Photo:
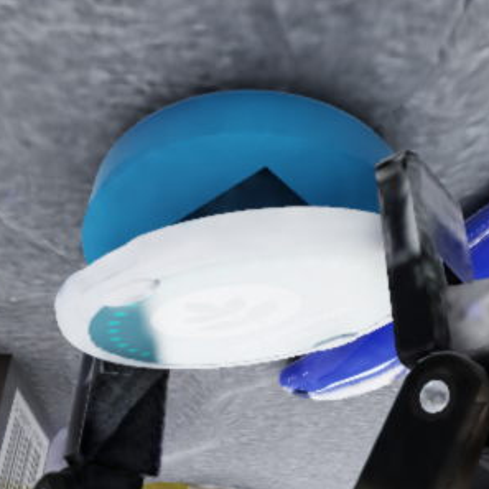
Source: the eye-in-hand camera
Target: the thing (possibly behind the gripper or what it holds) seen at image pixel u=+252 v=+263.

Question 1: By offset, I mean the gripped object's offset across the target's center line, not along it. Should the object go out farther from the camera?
Yes

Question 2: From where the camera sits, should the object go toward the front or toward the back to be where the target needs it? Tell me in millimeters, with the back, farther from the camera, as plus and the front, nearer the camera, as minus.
+6.1 mm

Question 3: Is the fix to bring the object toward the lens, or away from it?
Away from the lens, 6.1 mm.

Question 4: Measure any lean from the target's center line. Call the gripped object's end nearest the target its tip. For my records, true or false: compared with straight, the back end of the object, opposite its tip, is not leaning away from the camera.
False

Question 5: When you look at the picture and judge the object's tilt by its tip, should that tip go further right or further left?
The tip should go further right.

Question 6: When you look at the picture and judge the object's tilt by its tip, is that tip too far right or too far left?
The tip is too far left.
